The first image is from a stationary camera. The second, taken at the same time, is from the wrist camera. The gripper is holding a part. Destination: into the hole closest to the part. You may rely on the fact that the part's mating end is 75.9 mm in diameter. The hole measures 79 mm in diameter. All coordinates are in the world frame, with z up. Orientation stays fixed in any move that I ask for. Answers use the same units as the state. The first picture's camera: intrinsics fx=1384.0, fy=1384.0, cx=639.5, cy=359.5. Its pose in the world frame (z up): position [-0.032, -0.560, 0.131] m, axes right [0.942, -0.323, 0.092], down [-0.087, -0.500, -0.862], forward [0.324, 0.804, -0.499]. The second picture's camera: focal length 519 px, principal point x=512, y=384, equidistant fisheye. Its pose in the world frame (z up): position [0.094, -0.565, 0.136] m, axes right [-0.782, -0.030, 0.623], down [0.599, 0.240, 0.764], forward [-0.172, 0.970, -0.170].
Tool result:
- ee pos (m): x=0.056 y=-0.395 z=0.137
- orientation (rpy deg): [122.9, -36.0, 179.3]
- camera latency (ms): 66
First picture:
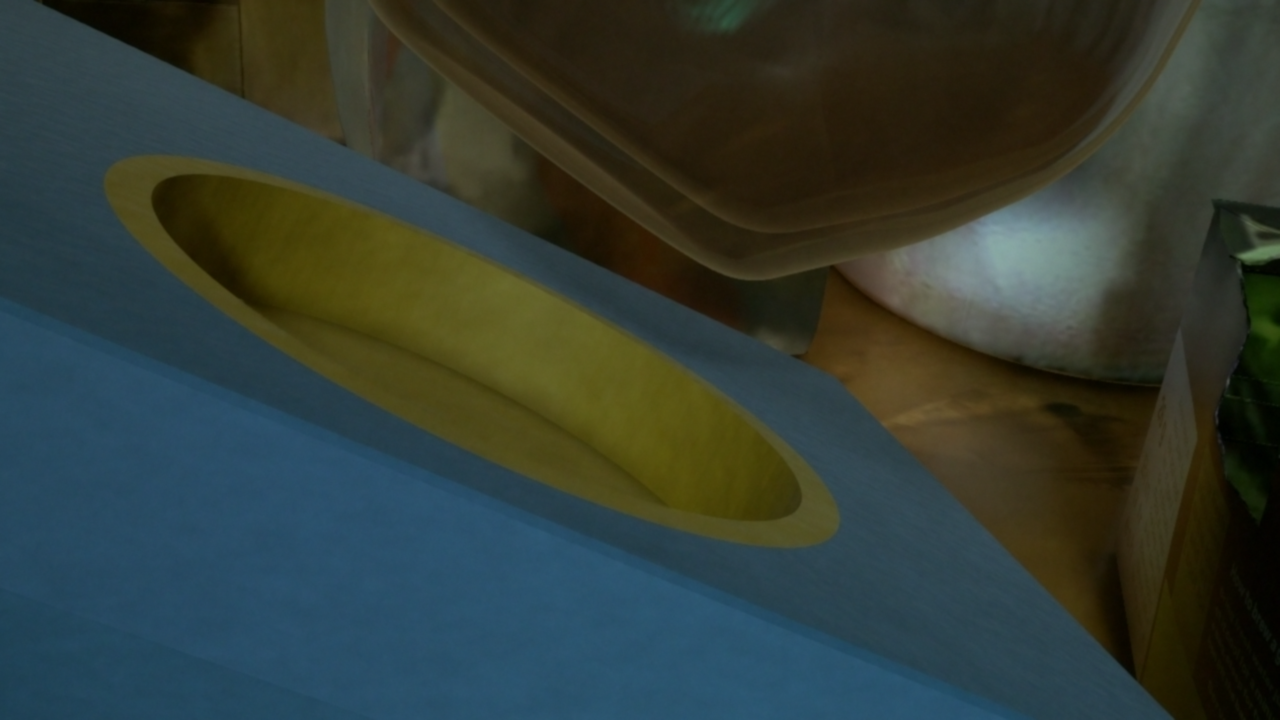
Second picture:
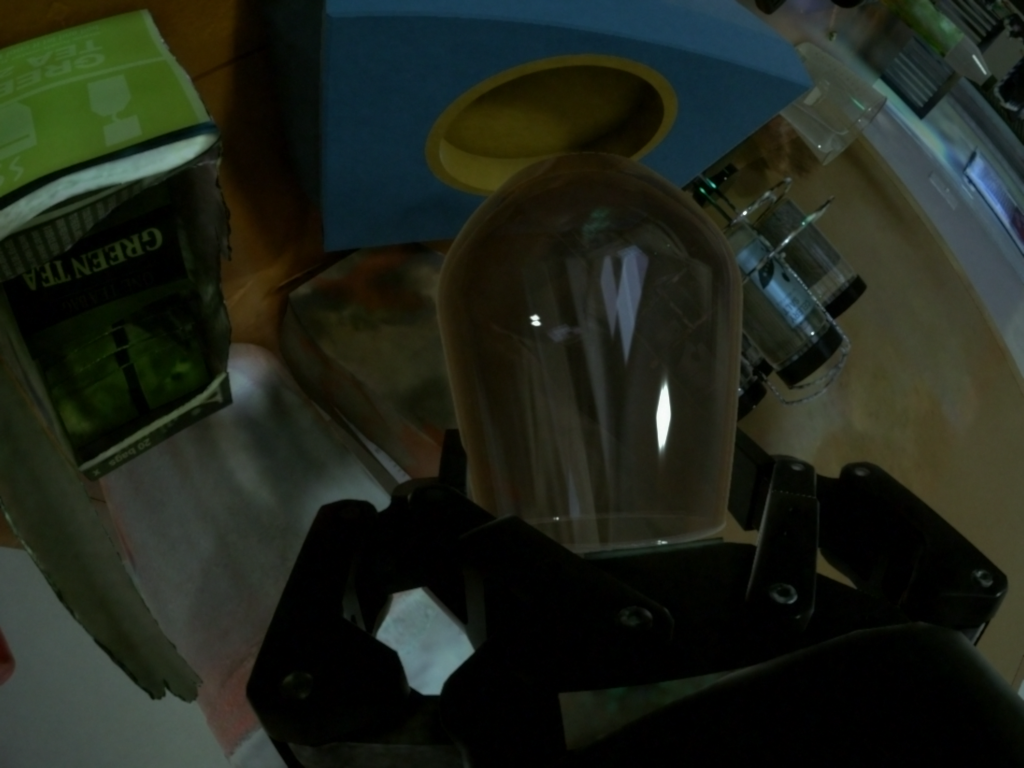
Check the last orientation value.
[122.9, -36.0, 179.3]
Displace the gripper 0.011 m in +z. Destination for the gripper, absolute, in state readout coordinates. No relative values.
x=0.056 y=-0.395 z=0.148
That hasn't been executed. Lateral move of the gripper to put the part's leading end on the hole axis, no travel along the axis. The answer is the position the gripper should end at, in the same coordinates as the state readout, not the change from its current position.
x=0.059 y=-0.395 z=0.136
